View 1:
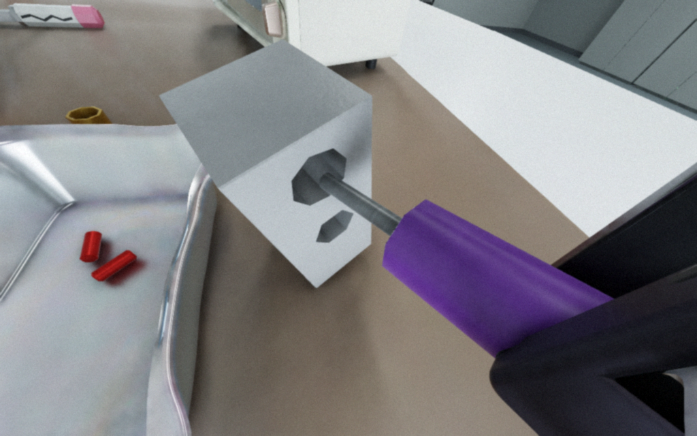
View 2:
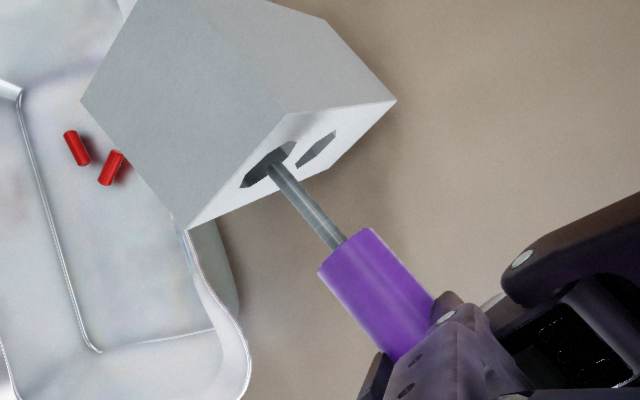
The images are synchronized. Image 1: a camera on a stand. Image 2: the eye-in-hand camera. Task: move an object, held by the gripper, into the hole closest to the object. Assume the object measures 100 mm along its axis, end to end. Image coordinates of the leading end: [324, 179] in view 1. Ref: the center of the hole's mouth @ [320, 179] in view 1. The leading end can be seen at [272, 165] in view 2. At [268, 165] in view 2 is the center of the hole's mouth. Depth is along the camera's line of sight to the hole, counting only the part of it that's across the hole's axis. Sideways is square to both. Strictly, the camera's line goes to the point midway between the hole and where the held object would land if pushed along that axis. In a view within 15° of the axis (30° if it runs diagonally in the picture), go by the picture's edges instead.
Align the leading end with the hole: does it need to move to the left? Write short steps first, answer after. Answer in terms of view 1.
Leading end at [324, 179], hole at [320, 179]
Gap along the axis ≈ 1.1 mm
Pushed straight in, it lands at [322, 177]
Its miss has a component of 2.4 px to the right
Scale that way ≈ 2.82 px/mm
Offset = 2.4 / 2.82 = 0.9 mm
Answer: yes
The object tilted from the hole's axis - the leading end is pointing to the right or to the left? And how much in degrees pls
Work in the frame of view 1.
left, 8 deg
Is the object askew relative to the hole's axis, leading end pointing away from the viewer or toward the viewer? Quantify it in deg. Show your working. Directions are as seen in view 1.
If it were straight, the object would be seen about 54° from end-on
It's seen about 47° from end-on
Its rear end leans 54 - 47 = 7° toward the viewer, so its leading end points away from the viewer
Answer: away, 7 deg
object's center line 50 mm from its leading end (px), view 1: [456, 267]
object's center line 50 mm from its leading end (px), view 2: [375, 286]
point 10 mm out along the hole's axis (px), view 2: [288, 188]
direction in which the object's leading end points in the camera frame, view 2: [-0.63, -0.72, 0.29]
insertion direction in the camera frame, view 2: [-0.65, -0.75, 0.10]
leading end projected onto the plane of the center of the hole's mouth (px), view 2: [270, 163]
